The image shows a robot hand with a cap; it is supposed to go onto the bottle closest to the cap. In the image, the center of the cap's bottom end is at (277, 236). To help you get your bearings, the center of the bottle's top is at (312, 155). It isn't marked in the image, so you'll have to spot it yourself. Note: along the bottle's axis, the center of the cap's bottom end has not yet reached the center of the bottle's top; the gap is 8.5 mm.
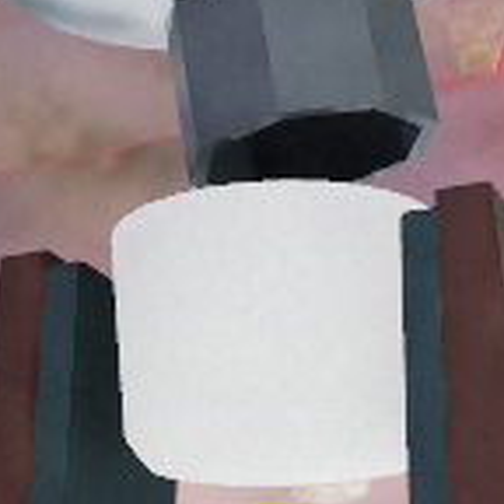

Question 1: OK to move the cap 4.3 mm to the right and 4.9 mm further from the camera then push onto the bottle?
No. Swing the cap's rear end 8° to the right, pivoting on its leading end. Then make that move, and slide it straight on.
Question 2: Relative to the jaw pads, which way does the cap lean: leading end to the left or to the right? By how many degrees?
Left, 1°
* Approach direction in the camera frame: [-0.19, -0.91, 0.38]
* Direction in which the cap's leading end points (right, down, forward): [-0.05, -0.92, 0.39]
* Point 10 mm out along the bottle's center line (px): (332, 260)
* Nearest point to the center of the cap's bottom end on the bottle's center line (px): (329, 244)
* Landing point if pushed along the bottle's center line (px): (261, 145)
